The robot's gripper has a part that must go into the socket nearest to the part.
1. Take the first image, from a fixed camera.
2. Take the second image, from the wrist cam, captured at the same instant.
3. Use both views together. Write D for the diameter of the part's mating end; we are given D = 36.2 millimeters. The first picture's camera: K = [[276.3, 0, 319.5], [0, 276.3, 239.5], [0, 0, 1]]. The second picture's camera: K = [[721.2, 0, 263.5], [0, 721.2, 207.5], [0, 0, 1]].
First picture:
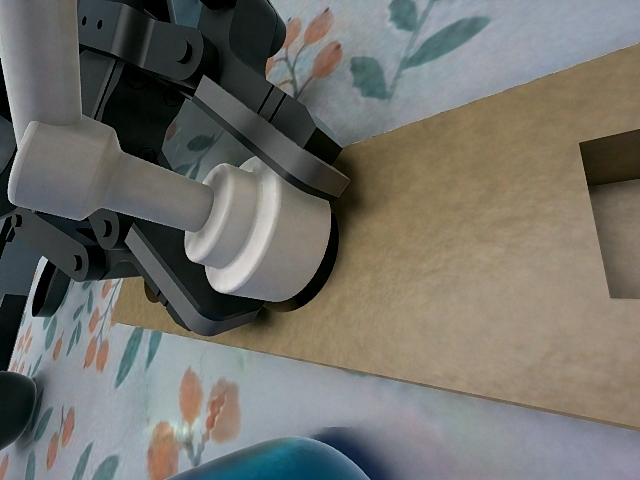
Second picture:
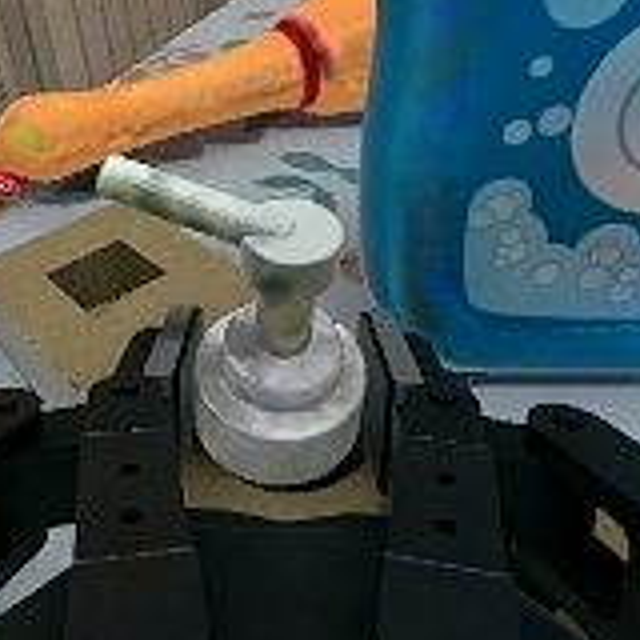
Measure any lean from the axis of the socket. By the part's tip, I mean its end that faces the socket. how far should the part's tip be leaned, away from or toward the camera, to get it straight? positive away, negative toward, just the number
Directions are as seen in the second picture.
-7.8°
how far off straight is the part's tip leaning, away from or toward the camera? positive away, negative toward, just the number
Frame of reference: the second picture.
+7.8°
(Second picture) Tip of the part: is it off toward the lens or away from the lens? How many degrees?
Away from the lens, 7.8°
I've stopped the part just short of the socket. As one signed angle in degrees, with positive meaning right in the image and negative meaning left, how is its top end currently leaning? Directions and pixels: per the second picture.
5.6°
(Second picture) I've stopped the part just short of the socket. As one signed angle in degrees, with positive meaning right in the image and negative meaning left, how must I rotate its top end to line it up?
-5.6°
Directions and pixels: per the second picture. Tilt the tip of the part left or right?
Right
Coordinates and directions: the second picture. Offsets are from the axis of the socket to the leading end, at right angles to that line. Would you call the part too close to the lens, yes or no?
No
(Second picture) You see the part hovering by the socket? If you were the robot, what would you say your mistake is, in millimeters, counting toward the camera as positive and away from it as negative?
-1 mm
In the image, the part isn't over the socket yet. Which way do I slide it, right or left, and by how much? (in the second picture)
Right, 3 mm
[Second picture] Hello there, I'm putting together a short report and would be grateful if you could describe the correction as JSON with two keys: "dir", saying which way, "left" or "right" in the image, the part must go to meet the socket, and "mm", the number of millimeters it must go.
{"dir": "right", "mm": 3}
